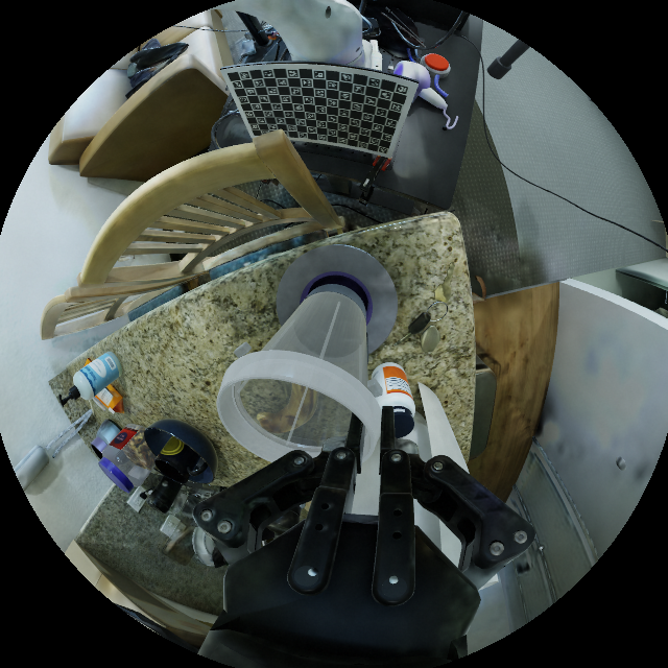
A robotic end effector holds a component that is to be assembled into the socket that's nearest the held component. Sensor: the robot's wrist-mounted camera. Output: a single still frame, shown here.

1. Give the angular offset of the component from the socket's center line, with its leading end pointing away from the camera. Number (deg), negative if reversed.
-10
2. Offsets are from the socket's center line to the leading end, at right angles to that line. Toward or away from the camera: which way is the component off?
Away from the camera
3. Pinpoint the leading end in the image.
[334, 313]
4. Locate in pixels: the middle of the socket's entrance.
[335, 307]
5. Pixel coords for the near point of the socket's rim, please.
[345, 276]
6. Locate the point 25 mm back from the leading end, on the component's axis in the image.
[330, 324]
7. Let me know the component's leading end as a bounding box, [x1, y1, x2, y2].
[303, 283, 366, 340]
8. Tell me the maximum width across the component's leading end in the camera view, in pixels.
64
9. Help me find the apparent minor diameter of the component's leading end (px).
56
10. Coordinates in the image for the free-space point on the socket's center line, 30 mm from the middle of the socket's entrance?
[333, 316]
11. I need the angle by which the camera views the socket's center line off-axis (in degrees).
17
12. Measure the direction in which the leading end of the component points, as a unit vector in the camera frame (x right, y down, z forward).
[0.16, -0.52, 0.84]
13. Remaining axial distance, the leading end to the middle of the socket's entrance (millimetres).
Unclear at this size: about 0 to 16 mm. A closer look would settle it.
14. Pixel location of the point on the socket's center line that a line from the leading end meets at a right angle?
[335, 309]
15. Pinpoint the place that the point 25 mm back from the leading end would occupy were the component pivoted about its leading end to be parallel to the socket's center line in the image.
[331, 321]
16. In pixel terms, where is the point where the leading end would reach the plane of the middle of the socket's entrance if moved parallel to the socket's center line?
[334, 311]
